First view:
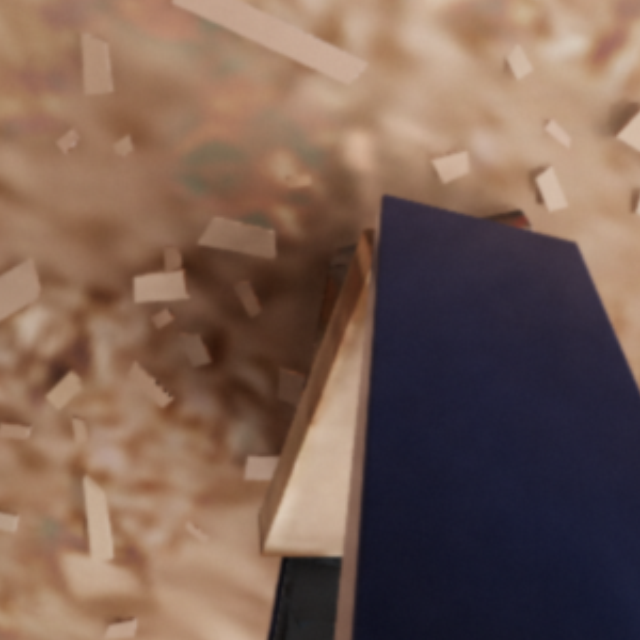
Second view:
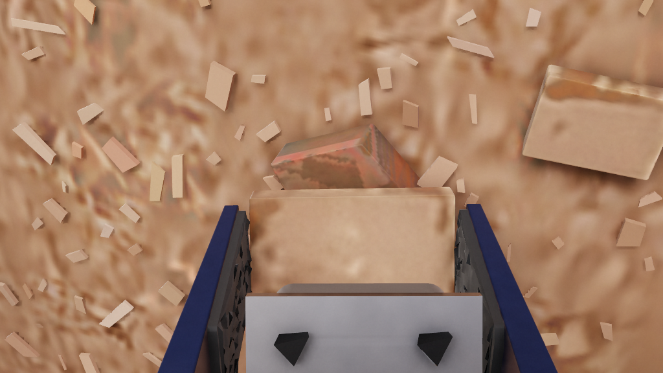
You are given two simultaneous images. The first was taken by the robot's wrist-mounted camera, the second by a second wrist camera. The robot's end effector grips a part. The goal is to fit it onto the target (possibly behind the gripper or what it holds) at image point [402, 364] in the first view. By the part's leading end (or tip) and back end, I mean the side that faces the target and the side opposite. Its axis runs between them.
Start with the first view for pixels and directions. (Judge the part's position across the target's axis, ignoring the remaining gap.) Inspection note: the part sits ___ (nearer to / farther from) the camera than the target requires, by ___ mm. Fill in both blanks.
Nearer to, 1 mm

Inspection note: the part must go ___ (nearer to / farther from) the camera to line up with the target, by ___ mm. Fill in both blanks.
Farther from, 1 mm

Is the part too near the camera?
Yes

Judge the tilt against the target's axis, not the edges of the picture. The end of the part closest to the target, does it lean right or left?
It leans left.

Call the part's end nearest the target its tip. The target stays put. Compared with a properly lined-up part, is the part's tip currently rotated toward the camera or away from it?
The tip is rotated 18° toward the camera.

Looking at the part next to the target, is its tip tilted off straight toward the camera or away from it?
Its tip is tilted off toward the camera.
